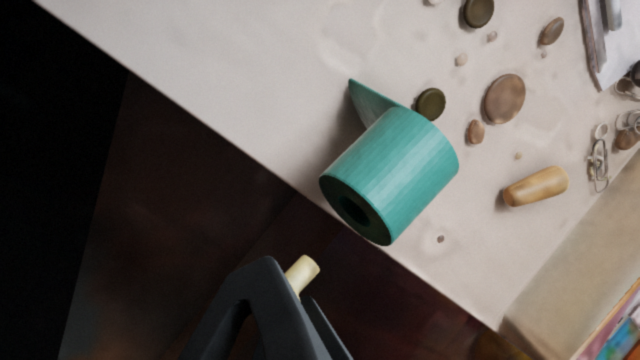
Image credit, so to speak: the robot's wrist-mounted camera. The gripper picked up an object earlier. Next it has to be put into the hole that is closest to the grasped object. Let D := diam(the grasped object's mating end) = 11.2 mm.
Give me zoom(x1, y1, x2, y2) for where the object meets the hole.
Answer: zoom(250, 150, 410, 310)
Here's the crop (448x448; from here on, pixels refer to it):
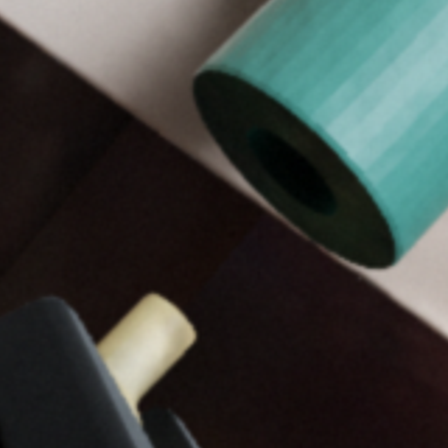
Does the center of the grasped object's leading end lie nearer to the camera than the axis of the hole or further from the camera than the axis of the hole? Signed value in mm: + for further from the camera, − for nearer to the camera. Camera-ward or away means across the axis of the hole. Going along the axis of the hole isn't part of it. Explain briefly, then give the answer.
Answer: Leading end at (174, 313), hole at (291, 171)
Gap along the axis ≈ 17.9 mm
Pushed straight in, it lands at (294, 190)
Its miss has a component of 11.9 px further from the camera
Scale that way ≈ 3.01 px/mm
Offset = 11.9 / 3.01 = 4.0 mm
=> 4.0
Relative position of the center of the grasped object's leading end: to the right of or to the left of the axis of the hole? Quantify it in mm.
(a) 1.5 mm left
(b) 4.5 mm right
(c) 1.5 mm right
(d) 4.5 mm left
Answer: c
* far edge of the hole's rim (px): (279, 184)
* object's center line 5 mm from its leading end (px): (139, 349)
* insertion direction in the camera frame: [0.68, -0.66, 0.31]
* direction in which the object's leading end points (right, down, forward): [0.68, -0.66, 0.33]
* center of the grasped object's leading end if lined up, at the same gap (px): (169, 296)
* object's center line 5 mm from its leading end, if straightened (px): (139, 349)
